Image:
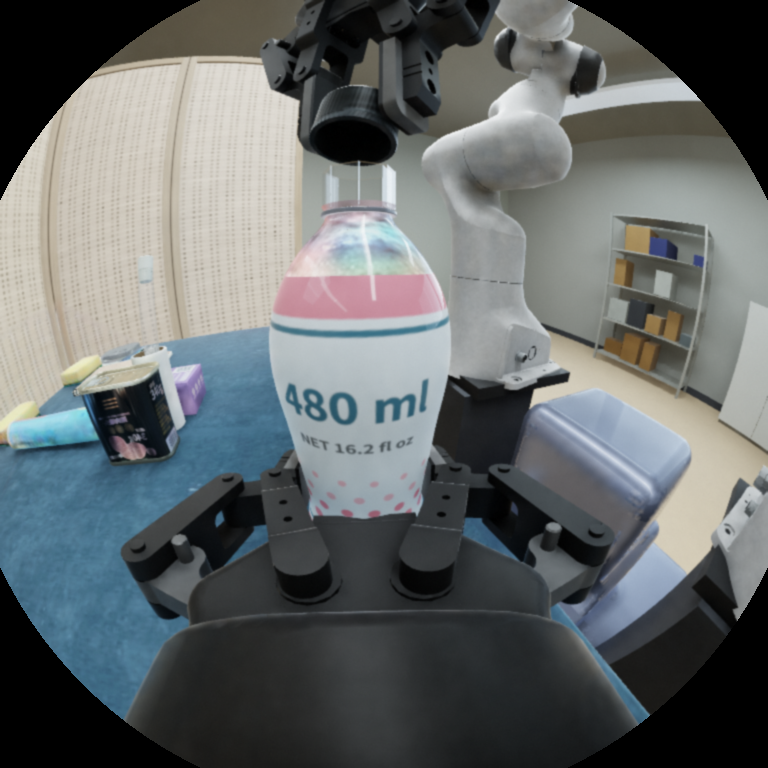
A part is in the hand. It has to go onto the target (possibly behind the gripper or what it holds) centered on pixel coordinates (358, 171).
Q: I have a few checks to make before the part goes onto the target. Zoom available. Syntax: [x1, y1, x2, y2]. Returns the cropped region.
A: [270, 40, 440, 210]
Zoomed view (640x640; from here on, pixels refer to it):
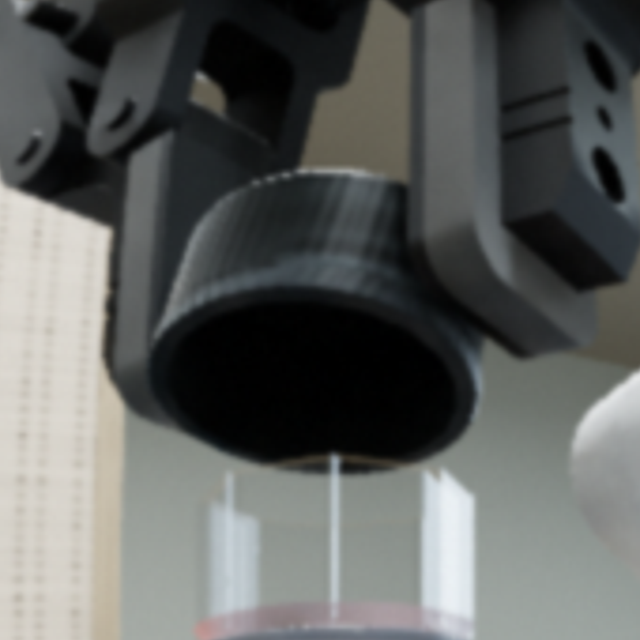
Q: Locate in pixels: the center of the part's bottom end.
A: (310, 391)
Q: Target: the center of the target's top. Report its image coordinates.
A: (334, 495)
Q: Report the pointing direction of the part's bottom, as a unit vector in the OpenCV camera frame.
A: [-0.12, 0.98, 0.14]
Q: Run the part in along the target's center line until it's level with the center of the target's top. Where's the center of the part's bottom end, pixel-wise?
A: (308, 488)
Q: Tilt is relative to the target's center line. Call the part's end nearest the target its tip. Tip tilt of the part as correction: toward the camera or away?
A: As correction, the tip should be tilted 16° away from the camera.
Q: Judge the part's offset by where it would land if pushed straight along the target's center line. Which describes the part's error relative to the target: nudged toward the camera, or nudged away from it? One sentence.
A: It's nudged toward the camera.
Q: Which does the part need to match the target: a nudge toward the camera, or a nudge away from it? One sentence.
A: It needs a nudge away from the camera.
